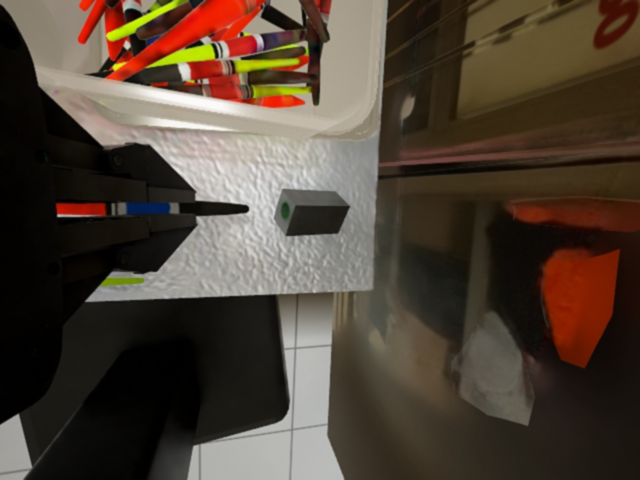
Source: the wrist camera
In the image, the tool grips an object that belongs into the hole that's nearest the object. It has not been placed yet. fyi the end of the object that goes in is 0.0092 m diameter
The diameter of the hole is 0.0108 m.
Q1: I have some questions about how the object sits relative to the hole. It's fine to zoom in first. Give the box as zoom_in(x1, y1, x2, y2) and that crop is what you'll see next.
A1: zoom_in(170, 150, 310, 290)
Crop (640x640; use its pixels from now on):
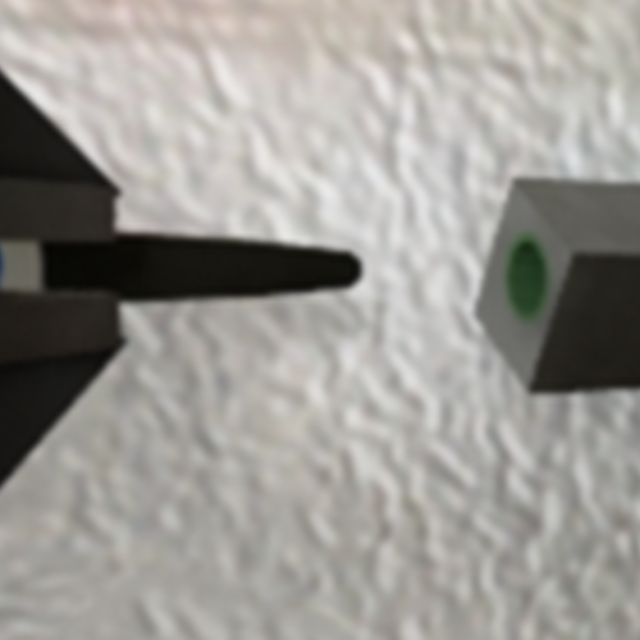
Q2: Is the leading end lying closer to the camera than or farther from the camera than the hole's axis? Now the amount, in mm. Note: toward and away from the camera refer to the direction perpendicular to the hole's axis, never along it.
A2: Farther, 4.1 mm
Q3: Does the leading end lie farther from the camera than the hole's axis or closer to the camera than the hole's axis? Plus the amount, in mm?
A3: Farther, 4.1 mm
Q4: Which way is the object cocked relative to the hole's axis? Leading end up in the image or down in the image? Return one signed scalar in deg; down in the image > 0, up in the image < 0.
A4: 0
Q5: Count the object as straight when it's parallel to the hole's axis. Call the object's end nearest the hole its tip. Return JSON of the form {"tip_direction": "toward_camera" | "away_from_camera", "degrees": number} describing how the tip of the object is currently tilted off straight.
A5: {"tip_direction": "away_from_camera", "degrees": 4}
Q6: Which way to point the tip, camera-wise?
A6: Toward the camera.
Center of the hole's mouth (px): (526, 278)
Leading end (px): (357, 269)
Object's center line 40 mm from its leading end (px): (50, 267)
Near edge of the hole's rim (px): (545, 278)
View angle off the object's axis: 63°
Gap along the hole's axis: 24.3 mm
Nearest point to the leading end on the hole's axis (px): (369, 277)
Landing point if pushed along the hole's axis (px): (513, 270)
